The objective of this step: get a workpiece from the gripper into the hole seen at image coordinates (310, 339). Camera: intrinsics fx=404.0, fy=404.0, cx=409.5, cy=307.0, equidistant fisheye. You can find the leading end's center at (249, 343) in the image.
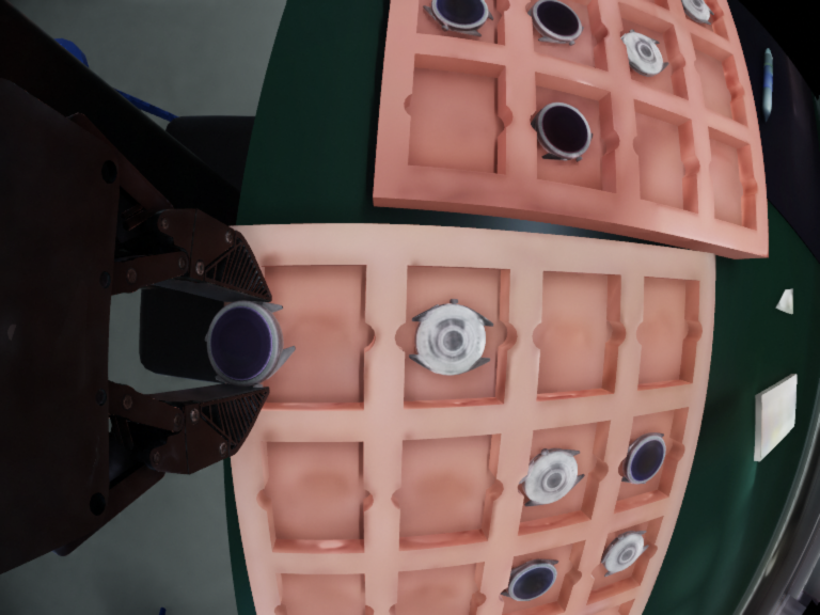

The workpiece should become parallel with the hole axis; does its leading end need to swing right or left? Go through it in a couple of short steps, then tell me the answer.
Leading end at (249, 343)
10 mm back along its center line: (239, 343)
If it were straight, that would be at (244, 346)
The difference has a component of 4.7 px left
At about 1.95 px/mm, that's 4.7 / 1.95 = 2.4 mm
Its back end leans asin(2.4 / 10) = 14° that way, so its leading end points right
Answer: left
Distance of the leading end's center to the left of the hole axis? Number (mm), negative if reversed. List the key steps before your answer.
Leading end at (249, 343), hole at (310, 339)
Gap along the axis ≈ 16.5 mm
Pushed straight in, it lands at (257, 339)
Its miss has a component of 52.9 px left
Scale that way ≈ 1.8 px/mm
Offset = 52.9 / 1.8 = 29.4 mm
Answer: +29.4
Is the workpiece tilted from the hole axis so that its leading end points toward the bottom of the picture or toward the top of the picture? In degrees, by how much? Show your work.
Leading end at (249, 343)
10 mm back along its center line: (239, 343)
If it were straight, that would be at (244, 346)
The difference has a component of 3.4 px toward the top of the picture
At about 2.07 px/mm, that's 3.4 / 2.07 = 1.6 mm
Its back end leans asin(1.6 / 10) = 9° that way, so its leading end points toward the bottom of the picture
Answer: down, 9°
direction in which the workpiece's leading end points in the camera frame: [0.11, 0.11, 0.99]
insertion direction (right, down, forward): [-0.13, -0.06, 0.99]
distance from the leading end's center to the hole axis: 29.4 mm
